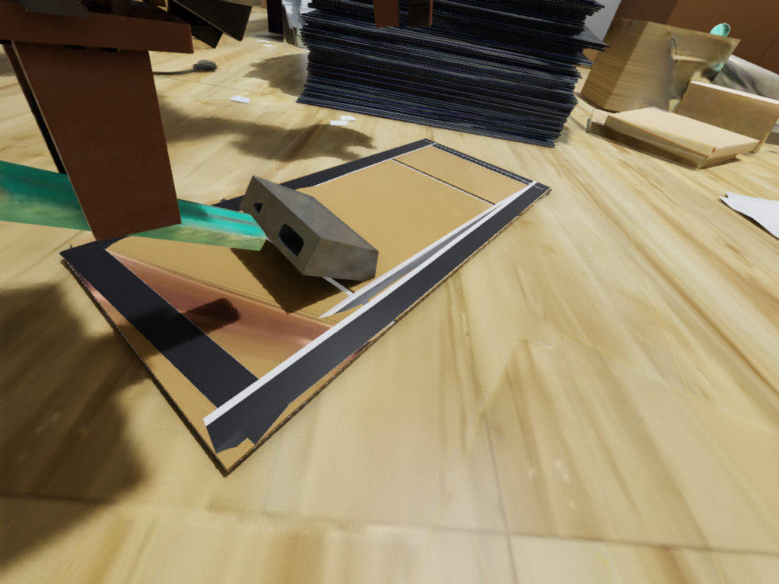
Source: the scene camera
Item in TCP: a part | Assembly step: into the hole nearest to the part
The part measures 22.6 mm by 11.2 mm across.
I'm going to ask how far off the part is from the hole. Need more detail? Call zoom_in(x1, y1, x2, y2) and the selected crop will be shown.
zoom_in(170, 130, 350, 310)
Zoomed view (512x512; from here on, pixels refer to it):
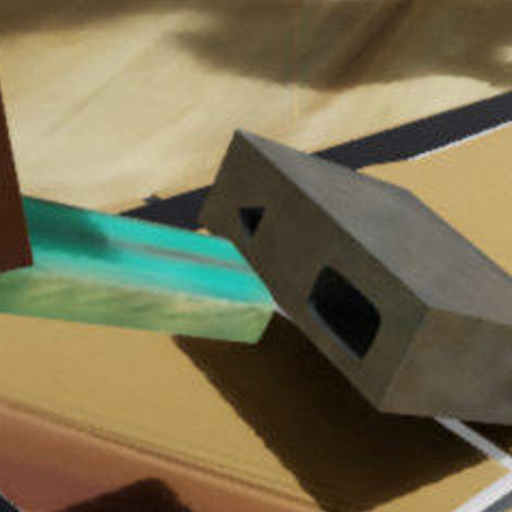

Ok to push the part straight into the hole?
Not yet. Twist the part 7 degrees counterclockwise, as seen from its back end. Then guide it straight in.

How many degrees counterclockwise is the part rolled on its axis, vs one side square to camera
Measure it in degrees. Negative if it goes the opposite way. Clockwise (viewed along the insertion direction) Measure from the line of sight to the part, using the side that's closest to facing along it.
-32
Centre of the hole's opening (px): (342, 312)
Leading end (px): (245, 291)
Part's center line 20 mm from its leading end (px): (143, 274)
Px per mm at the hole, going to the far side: 3.2
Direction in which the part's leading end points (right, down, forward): [0.54, 0.00, 0.84]
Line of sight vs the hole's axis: 51 degrees
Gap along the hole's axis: 23 mm
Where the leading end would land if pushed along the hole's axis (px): (344, 311)
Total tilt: 2 degrees
